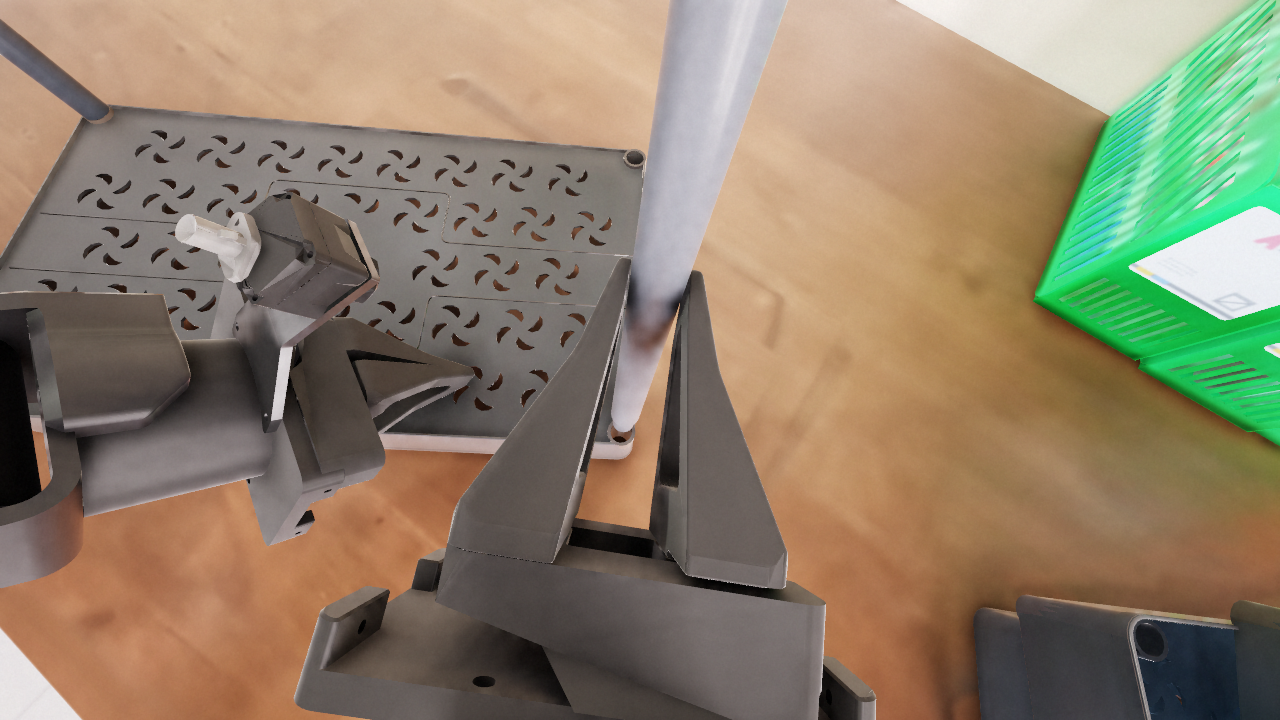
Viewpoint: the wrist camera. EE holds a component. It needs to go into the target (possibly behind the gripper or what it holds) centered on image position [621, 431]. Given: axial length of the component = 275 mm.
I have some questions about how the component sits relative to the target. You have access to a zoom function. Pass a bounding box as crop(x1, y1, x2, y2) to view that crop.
crop(590, 370, 690, 470)
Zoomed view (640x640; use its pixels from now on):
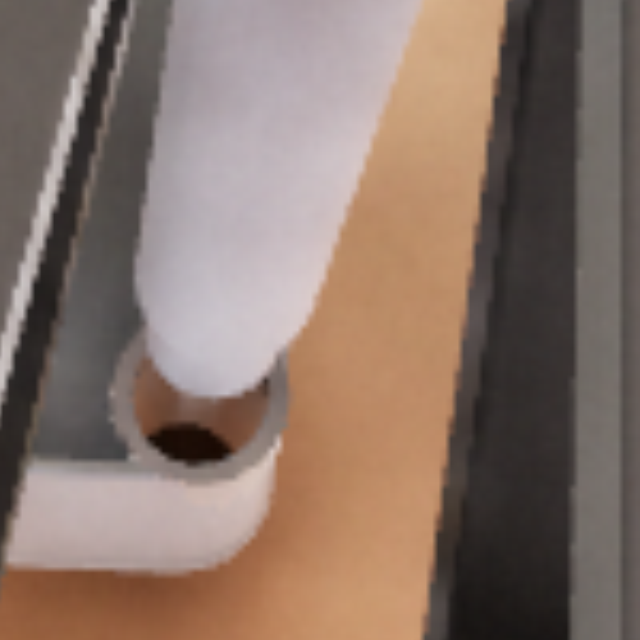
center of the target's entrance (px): (200, 394)
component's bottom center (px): (212, 331)
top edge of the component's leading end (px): (213, 265)
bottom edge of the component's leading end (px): (212, 398)
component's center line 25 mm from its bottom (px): (232, 252)
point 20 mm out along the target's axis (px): (208, 356)
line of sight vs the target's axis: 10°
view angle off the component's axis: 16°

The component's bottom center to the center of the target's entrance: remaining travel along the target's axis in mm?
Hard to tell from nearly end-on: probably 0 to 11 mm. A look from the side would help.
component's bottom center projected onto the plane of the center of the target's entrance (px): (211, 337)
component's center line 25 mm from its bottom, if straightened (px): (224, 275)

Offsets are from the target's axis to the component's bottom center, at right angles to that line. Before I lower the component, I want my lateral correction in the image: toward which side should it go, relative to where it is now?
The left.

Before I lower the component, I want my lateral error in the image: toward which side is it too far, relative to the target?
The right.

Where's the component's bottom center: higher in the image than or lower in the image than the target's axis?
higher

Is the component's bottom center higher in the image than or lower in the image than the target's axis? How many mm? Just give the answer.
5.4 mm higher

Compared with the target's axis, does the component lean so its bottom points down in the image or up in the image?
down

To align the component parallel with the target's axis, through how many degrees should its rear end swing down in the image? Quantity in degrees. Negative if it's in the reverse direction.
+5

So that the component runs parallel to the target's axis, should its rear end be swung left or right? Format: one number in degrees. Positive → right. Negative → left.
-1
